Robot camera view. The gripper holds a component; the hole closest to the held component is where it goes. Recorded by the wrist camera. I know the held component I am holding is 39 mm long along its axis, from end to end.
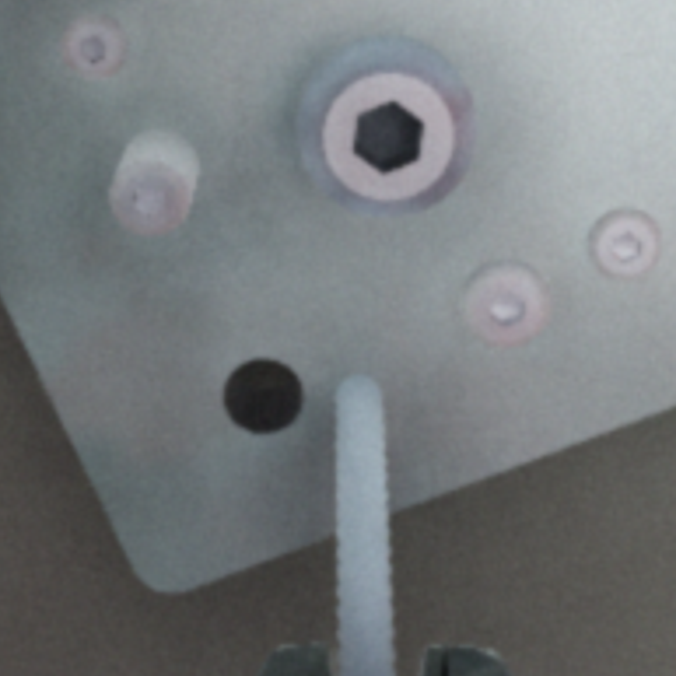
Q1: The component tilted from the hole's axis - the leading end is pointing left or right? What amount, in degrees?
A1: 1° right

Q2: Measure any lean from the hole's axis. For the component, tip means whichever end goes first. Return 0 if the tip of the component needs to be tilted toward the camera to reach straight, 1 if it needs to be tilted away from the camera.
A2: 1

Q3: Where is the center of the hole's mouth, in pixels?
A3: (263, 396)

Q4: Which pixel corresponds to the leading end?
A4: (358, 391)

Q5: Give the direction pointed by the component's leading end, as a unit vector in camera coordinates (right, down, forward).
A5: [0.00, -0.44, 0.90]

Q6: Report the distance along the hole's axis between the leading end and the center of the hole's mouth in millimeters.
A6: 1 mm

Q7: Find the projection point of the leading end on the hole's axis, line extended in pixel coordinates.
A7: (262, 402)

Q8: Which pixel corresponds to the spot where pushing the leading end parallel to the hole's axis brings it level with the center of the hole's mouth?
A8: (358, 385)
